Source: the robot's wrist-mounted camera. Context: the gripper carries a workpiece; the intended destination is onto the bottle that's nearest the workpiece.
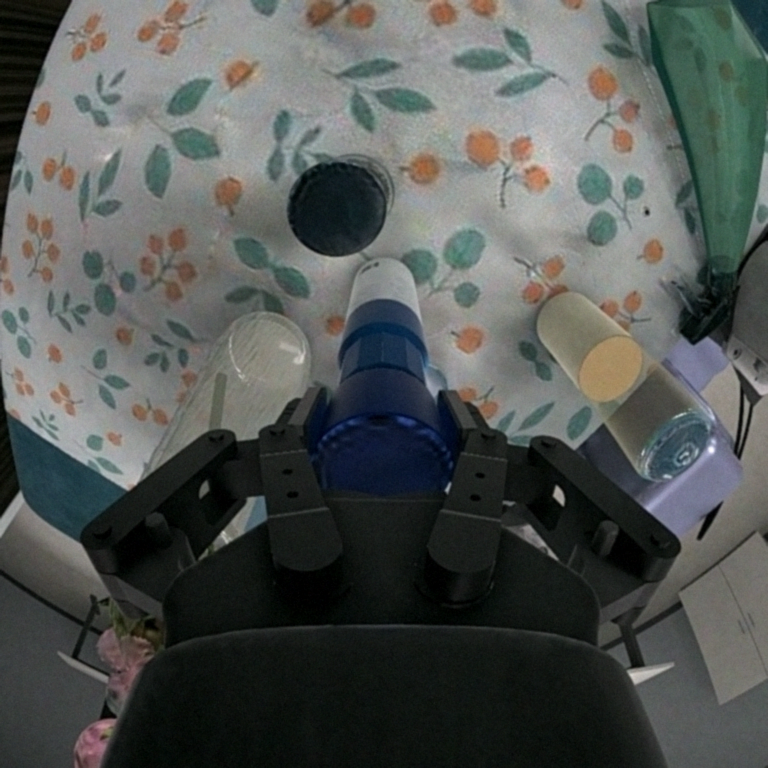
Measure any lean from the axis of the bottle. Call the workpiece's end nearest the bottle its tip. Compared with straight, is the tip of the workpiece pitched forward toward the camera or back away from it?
The tip is pitched back away from the camera.
